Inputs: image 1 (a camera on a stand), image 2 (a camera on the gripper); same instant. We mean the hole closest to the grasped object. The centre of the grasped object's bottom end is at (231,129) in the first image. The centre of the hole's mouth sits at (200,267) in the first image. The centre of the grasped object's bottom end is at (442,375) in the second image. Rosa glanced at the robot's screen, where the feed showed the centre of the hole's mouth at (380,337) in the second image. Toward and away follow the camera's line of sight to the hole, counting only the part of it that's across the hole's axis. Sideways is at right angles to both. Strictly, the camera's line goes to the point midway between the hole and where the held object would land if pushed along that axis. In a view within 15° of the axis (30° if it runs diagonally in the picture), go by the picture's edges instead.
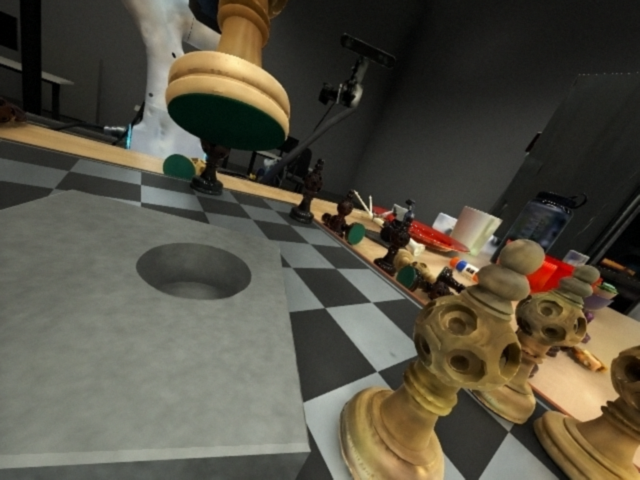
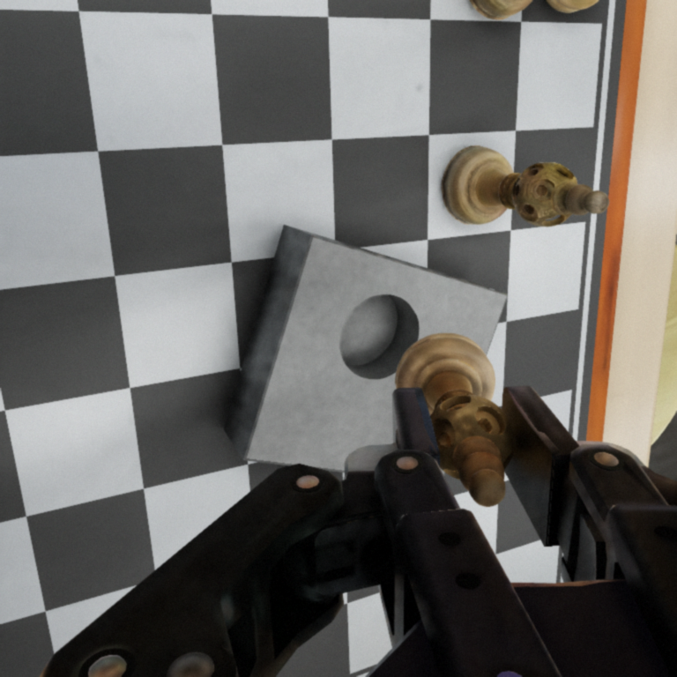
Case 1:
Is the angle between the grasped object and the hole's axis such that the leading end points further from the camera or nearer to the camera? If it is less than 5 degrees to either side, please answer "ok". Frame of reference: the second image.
Further
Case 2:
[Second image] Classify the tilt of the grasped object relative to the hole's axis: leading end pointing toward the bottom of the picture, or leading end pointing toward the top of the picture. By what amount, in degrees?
14 degrees up
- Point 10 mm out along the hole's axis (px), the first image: (207,238)
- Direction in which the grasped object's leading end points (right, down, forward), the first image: [-0.10, 0.99, -0.02]
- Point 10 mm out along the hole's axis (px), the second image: (393,345)
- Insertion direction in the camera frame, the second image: [-0.40, -0.27, 0.87]
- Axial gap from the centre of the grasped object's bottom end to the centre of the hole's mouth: 40.7 mm
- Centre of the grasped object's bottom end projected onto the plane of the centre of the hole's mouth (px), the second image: (380,338)
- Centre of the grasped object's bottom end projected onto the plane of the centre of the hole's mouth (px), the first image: (199,266)
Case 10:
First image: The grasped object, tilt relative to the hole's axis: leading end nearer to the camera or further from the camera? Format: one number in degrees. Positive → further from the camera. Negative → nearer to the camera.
-24
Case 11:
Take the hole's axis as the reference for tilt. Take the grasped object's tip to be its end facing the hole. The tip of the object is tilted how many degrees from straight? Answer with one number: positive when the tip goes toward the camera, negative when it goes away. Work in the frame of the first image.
+24°
